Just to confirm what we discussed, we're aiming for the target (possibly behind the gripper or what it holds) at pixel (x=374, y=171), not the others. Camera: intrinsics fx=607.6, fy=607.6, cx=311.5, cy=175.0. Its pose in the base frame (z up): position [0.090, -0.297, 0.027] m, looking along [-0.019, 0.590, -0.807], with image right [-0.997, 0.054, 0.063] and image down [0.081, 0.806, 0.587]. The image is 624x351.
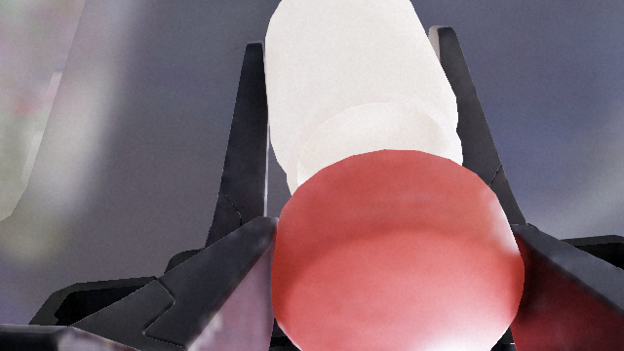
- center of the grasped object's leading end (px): (389, 248)
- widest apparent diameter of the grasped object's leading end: 234 px
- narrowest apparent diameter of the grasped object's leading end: 179 px
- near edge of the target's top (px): (356, 95)
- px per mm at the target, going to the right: 5.2
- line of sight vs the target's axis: 36.8 degrees
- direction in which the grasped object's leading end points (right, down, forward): [0.03, -0.56, 0.83]
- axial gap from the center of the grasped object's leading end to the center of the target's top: 0.0138 m
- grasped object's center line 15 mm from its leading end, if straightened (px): (405, 311)
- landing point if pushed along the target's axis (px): (378, 200)

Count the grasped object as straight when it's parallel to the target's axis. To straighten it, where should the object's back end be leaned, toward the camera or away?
It should be leaned away from the camera.

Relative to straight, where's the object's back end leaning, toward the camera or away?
It's leaning toward the camera.

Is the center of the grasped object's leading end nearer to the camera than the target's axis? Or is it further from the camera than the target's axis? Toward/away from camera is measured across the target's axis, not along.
further

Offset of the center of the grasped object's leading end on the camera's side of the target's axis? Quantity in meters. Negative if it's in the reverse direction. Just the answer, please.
-0.0074

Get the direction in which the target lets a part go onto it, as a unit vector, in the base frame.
[0.00, 0.00, -1.00]

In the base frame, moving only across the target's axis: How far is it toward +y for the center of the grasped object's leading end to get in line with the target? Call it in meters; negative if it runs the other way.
-0.0074

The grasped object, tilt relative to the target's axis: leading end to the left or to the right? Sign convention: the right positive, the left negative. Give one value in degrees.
4.7

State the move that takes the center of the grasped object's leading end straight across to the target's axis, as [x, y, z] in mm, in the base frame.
[0.7, -7.4, 0.0]
